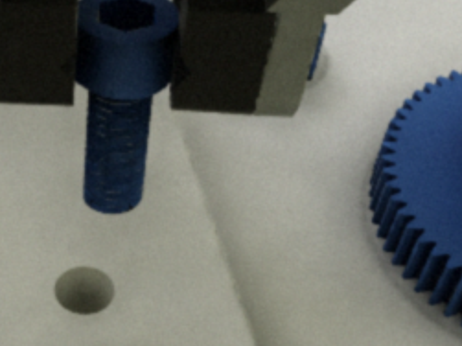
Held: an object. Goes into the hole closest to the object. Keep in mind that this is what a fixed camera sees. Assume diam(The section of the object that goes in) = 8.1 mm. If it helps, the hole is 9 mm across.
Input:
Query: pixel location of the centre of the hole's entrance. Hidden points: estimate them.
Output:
(84, 289)

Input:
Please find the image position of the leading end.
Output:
(112, 195)

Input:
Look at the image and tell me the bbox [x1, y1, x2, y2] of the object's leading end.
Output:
[82, 175, 142, 215]

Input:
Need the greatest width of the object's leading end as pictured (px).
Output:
59 px

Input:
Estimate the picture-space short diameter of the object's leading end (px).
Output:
39 px

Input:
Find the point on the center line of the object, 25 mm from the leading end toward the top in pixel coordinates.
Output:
(125, 35)

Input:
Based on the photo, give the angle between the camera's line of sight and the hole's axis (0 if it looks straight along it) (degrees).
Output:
38 degrees

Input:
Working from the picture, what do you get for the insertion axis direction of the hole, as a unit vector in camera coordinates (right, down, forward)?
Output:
[-0.01, 0.60, 0.80]

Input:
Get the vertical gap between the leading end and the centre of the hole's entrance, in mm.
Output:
21.0 mm

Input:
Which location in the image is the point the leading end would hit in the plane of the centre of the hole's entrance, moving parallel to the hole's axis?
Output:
(106, 289)

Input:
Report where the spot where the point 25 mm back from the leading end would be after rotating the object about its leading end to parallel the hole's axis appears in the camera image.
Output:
(122, 49)

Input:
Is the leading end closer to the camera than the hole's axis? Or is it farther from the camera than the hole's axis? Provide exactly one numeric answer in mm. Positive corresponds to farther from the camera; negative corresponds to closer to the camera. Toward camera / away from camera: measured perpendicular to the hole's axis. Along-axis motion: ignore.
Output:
0.3

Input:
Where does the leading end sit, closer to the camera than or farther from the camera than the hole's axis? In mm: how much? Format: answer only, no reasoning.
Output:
Farther, 0.3 mm

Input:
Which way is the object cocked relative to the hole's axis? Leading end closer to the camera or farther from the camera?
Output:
Closer

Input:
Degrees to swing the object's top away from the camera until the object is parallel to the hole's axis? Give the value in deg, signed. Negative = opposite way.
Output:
-6
